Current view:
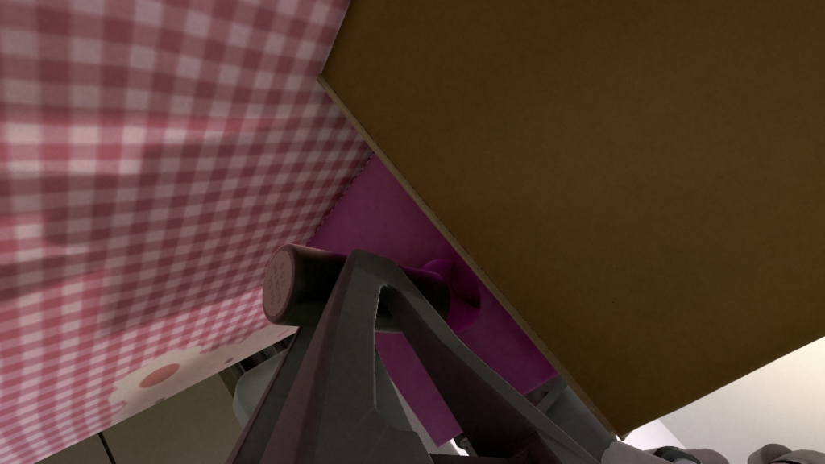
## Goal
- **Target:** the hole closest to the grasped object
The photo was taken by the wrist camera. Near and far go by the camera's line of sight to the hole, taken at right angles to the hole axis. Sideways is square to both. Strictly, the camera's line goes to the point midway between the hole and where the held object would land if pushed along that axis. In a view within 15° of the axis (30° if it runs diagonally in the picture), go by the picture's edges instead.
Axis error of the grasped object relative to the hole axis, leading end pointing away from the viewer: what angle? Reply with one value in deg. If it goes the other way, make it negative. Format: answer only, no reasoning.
-5
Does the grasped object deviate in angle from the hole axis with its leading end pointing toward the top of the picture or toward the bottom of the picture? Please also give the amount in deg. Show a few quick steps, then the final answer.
Leading end at [427, 303]
50 mm back along its center line: [289, 284]
If it were straight, that would be at [318, 361]
The difference has a component of 84.6 px toward the top of the picture
At about 3.98 px/mm, that's 84.6 / 3.98 = 21.3 mm
Its rear end leans asin(21.3 / 50) = 25° that way, so its leading end points toward the bottom of the picture
Answer: 25° down
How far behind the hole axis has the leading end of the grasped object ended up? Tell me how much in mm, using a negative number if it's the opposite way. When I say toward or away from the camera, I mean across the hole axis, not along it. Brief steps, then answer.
Leading end at [427, 303], hole at [445, 296]
Gap along the axis ≈ 5.4 mm
Pushed straight in, it lands at [435, 298]
Its miss has a component of 9.8 px away from the viewer
Scale that way ≈ 2.38 px/mm
Offset = 9.8 / 2.38 = 4.1 mm
Answer: 4.1
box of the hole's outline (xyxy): [414, 259, 480, 332]
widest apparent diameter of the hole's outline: 77 px
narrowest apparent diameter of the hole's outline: 63 px
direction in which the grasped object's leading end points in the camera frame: [0.75, 0.21, 0.63]
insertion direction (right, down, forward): [0.55, -0.14, 0.82]
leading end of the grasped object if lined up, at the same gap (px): [437, 300]
